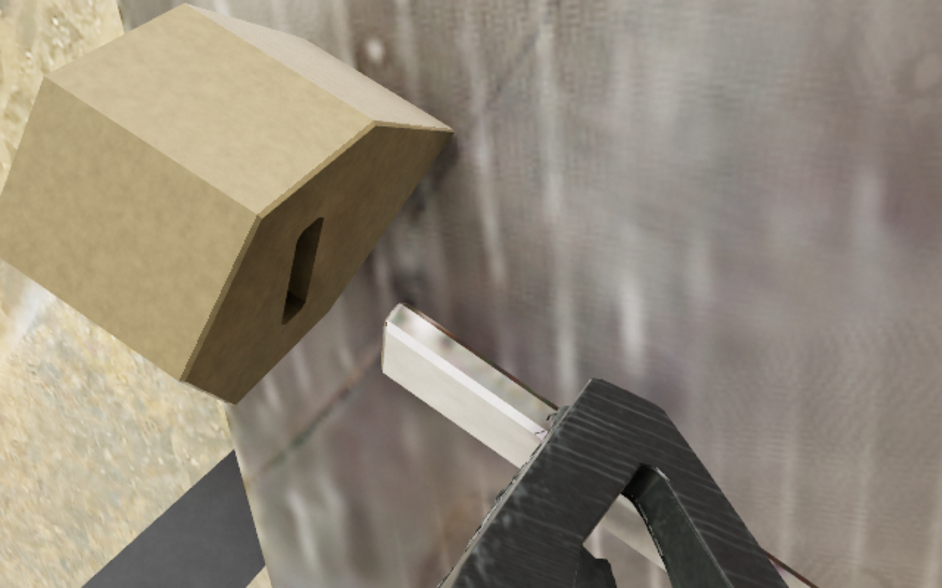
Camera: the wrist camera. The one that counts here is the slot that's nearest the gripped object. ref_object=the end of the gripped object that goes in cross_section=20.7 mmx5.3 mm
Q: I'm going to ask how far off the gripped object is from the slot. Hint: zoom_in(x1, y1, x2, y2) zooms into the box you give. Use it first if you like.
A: zoom_in(230, 100, 580, 450)
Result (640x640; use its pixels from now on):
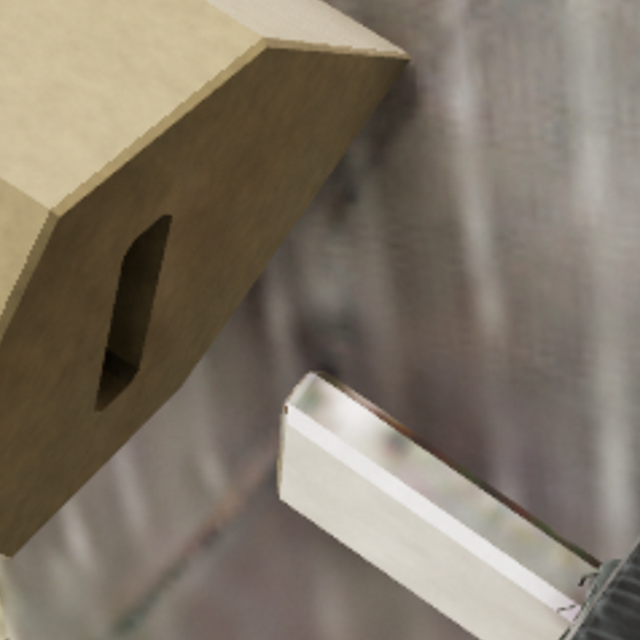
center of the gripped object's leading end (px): [284, 426]
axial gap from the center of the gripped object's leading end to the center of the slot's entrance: 15.2 mm
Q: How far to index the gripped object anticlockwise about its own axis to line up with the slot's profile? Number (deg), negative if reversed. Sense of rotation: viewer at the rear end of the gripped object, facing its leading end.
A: -19.3
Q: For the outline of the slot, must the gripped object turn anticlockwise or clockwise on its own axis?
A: clockwise
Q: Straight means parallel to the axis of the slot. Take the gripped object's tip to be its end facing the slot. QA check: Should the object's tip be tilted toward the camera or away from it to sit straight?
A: The tip should be tilted 4.9° away from the camera.
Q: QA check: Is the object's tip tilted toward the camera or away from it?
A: The tip is tilted 4.9° toward the camera.
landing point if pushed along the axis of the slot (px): [128, 323]
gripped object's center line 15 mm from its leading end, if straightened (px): [444, 531]
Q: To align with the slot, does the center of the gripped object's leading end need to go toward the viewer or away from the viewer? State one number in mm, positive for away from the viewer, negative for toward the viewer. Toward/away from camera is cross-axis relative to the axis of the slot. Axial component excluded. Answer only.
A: -0.2
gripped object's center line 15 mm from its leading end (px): [444, 532]
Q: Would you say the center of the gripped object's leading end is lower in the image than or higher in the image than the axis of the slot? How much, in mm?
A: 0.5 mm lower
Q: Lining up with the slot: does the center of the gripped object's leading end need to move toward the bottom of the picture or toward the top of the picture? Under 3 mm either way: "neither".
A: neither
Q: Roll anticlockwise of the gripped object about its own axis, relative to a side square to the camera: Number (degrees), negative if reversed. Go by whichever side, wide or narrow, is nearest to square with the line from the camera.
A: -17.2
